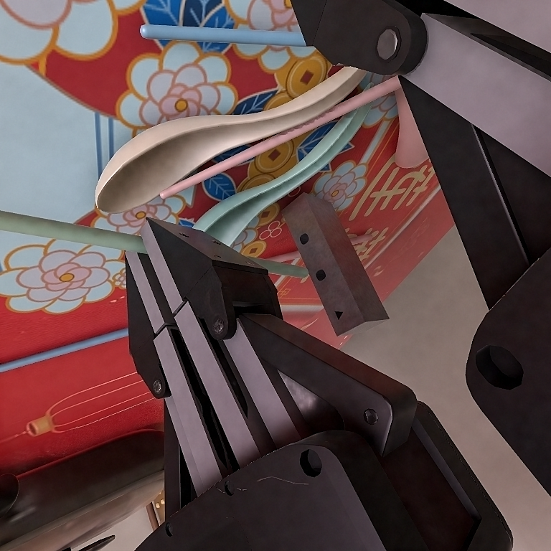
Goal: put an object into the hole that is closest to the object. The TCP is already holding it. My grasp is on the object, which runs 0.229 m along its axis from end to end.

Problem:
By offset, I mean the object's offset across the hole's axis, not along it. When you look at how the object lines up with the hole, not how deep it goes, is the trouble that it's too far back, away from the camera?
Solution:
No

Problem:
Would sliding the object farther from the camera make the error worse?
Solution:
No

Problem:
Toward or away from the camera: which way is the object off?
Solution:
Toward the camera

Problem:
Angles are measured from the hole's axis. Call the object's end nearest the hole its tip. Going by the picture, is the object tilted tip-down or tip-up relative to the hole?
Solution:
tip-down

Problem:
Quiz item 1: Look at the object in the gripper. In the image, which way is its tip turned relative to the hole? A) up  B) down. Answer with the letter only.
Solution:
B

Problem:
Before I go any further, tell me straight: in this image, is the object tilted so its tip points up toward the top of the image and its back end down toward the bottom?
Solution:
No
